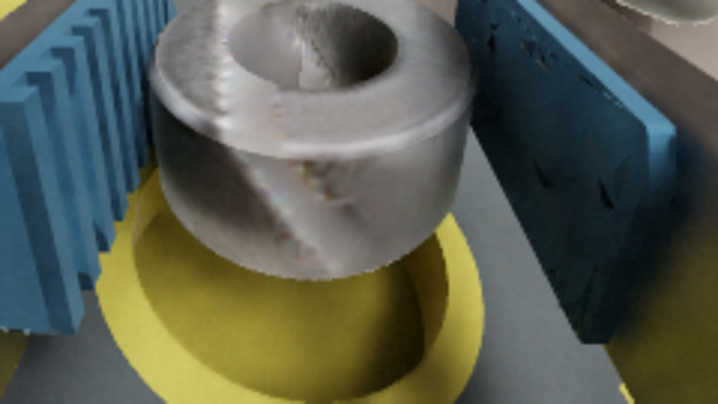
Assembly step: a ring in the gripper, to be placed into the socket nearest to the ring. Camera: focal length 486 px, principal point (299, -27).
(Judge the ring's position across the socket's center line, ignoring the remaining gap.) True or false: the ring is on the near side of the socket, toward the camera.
False
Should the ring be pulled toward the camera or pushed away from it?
pulled
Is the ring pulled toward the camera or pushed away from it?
pushed
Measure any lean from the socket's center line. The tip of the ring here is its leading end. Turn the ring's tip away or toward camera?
toward
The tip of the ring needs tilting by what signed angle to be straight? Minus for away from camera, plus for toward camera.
+6°
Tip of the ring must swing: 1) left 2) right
1
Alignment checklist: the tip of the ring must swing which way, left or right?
left
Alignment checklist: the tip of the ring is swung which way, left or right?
right
